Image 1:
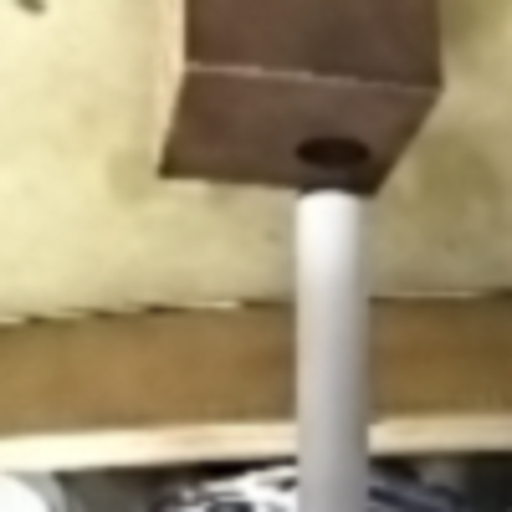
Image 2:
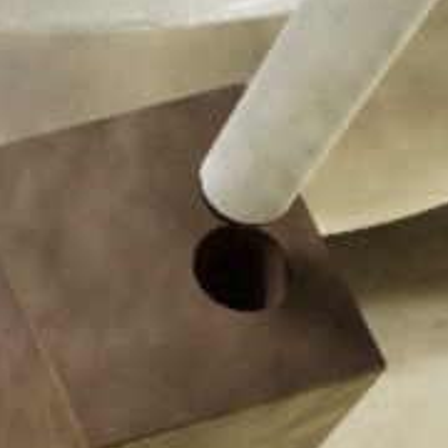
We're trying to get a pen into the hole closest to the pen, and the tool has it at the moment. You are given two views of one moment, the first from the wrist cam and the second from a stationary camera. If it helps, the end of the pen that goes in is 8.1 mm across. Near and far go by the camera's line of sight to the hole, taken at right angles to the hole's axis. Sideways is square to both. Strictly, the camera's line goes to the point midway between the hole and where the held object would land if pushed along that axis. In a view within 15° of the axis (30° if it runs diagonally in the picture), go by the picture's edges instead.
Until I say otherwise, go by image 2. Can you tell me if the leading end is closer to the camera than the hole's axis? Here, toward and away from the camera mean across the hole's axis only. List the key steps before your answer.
Image 2: leading end at (241, 191), hole at (242, 267)
Image 1: leading end at (329, 194), hole at (332, 152)
Let g be the gap along the axis, d the offset away from image 2's camera, and s the offset to the right in image 2
s ≈ -3.5 mm
In image 2 it looks 5.3 mm out along the axis: 0.61 g + 0.79 d + 0.01 s = 5.3
In image 1 it looks 5.0 mm out along the axis: 0.91 g - 0.19 d + 0.37 s = 5.0
Solving: g = 7.2 mm, d = 1.2 mm
=> No

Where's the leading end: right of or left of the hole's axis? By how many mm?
Left, 3.5 mm

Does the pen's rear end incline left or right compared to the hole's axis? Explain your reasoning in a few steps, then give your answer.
Leading end at (241, 191)
10 mm back along its center line: (287, 120)
If it were straight, that would be at (284, 117)
The difference has a component of 4.5 px right
At about 12.6 px/mm, that's 4.5 / 12.6 = 0.4 mm
Its rear end leans asin(0.4 / 10) = 2° that way, so its leading end points left
=> Right

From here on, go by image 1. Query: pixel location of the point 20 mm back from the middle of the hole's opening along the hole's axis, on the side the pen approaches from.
(335, 306)

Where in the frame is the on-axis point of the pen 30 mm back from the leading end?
(332, 443)

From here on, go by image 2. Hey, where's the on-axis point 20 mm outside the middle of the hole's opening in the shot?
(331, 126)

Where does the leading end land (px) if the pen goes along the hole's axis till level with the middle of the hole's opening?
(213, 239)

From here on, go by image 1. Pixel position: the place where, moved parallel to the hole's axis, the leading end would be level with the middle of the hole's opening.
(328, 139)
